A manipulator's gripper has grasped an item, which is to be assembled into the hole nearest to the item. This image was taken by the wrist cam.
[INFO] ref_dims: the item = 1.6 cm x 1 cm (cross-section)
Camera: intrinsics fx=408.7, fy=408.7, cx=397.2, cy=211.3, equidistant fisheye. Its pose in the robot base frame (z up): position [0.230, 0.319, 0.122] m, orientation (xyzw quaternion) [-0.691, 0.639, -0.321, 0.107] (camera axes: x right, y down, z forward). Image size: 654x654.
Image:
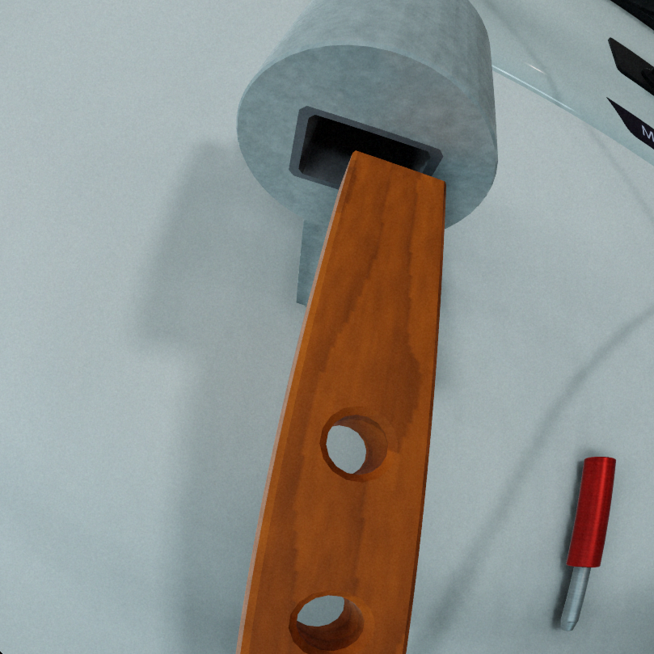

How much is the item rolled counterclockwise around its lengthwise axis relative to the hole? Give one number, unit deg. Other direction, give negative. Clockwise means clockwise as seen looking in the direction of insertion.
-2
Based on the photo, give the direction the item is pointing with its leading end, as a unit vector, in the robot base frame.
[0.99, -0.16, -0.06]
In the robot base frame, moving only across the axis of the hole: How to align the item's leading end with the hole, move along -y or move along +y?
+y
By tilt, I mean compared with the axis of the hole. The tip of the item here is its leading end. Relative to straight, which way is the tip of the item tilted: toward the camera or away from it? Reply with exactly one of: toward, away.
away
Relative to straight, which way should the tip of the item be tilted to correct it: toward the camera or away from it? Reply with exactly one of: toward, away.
toward
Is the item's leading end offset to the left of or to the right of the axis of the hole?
right
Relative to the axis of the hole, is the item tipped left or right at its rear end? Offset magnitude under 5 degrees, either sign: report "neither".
neither
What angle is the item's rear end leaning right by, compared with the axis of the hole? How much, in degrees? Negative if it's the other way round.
1
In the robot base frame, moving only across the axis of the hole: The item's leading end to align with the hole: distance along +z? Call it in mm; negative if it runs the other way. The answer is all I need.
-1
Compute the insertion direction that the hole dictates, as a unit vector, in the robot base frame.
[0.99, -0.17, 0.00]
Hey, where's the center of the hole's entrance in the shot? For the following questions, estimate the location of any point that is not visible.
(360, 163)
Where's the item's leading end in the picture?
(391, 183)
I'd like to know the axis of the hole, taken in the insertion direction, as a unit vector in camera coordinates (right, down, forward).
[0.14, -0.78, 0.62]
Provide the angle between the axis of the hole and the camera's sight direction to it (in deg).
46 degrees
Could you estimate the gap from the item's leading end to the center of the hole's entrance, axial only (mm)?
4 mm
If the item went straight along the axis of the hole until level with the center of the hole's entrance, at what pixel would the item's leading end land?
(395, 168)
